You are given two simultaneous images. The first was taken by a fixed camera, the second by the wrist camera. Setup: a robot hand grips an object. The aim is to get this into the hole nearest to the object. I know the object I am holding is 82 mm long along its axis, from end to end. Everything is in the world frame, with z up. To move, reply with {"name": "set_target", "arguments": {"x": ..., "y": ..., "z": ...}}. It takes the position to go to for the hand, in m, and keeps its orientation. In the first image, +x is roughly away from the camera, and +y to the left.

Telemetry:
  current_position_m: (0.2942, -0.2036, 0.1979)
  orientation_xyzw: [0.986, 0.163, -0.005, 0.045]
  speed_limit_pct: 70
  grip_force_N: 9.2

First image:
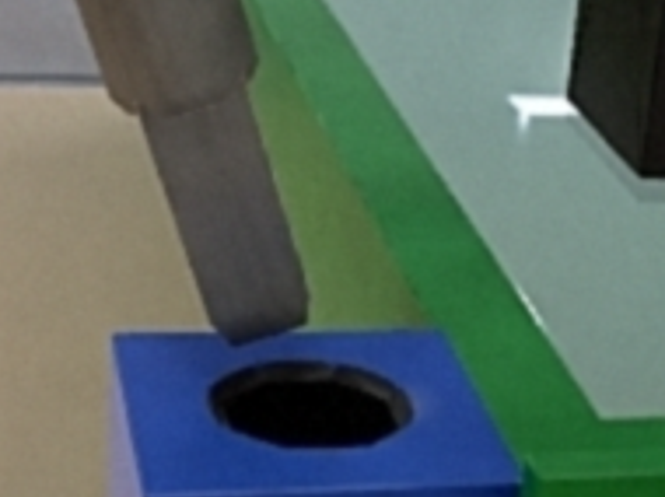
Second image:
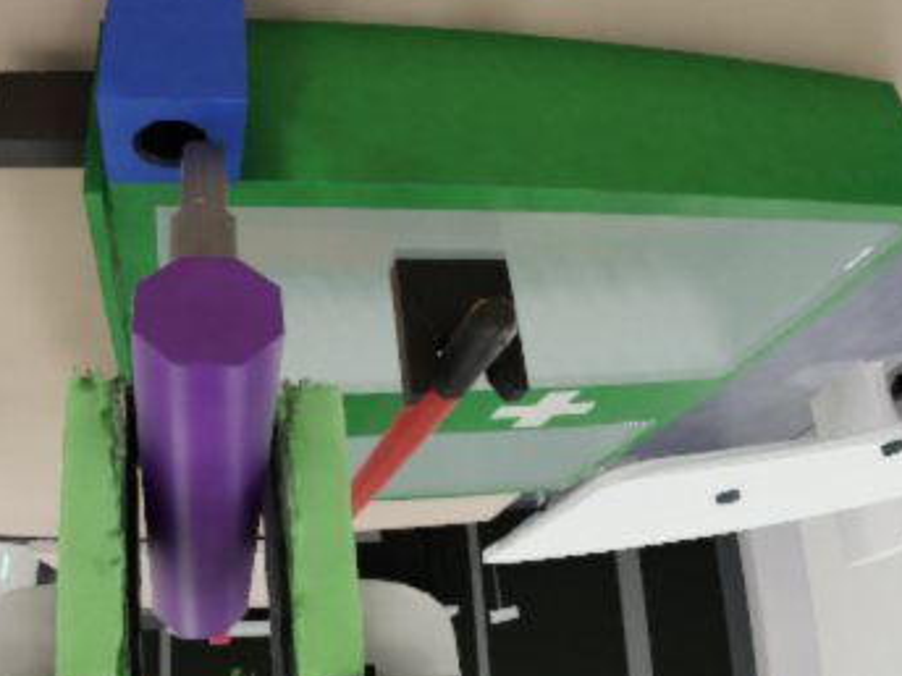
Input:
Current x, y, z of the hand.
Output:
(0.2942, -0.2036, 0.1979)

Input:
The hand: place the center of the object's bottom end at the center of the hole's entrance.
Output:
{"name": "set_target", "arguments": {"x": 0.2893, "y": -0.2084, "z": 0.1937}}

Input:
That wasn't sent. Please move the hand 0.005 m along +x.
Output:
{"name": "set_target", "arguments": {"x": 0.2992, "y": -0.2036, "z": 0.1979}}
